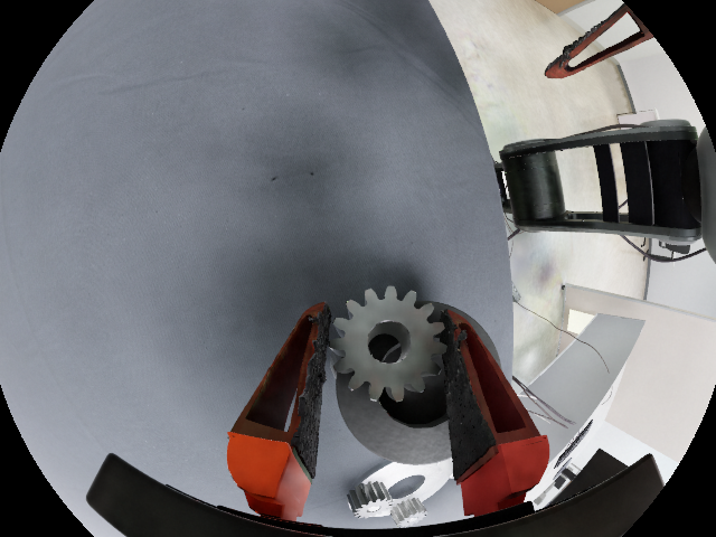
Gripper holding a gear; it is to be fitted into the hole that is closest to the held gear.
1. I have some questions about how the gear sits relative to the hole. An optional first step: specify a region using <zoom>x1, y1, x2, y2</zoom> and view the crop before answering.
<zoom>280, 180, 550, 450</zoom>
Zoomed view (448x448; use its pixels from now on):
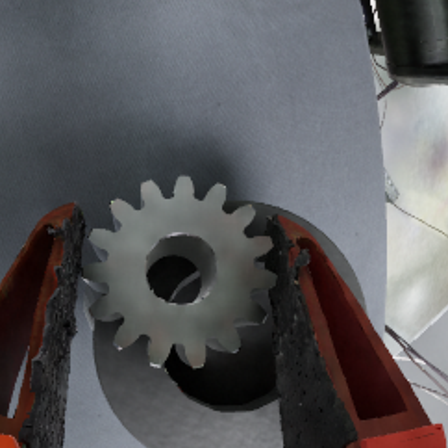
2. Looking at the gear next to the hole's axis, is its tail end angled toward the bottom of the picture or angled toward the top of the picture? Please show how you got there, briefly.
Leading end at (173, 282)
20 mm back along its center line: (179, 272)
If it were straight, that would be at (174, 268)
The difference has a component of 4.3 px toward the bottom of the picture
At about 4.4 px/mm, that's 4.3 / 4.4 = 1.0 mm
Its tail end leans asin(1.0 / 20) = 3° that way, so its leading end points toward the top of the picture
Final answer: down
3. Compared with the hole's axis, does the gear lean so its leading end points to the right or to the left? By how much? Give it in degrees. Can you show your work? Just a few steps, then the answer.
Leading end at (173, 282)
20 mm back along its center line: (179, 272)
If it were straight, that would be at (174, 268)
The difference has a component of 4.6 px to the right
At about 4.52 px/mm, that's 4.6 / 4.52 = 1.0 mm
Its tail end leans asin(1.0 / 20) = 3° that way, so its leading end points to the left
Final answer: left, 3 deg
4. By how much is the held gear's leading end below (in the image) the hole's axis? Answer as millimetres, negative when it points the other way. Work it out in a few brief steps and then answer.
Leading end at (173, 282), hole at (238, 334)
Gap along the axis ≈ 4.2 mm
Pushed straight in, it lands at (172, 285)
Its miss has a component of 52.9 px toward the top of the picture
Scale that way ≈ 3.6 px/mm
Offset = 52.9 / 3.6 = 14.7 mm
Final answer: -14.7
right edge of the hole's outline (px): (313, 327)
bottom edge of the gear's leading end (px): (174, 362)
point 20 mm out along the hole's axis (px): (252, 330)
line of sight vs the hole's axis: 10 deg
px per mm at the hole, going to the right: 3.6
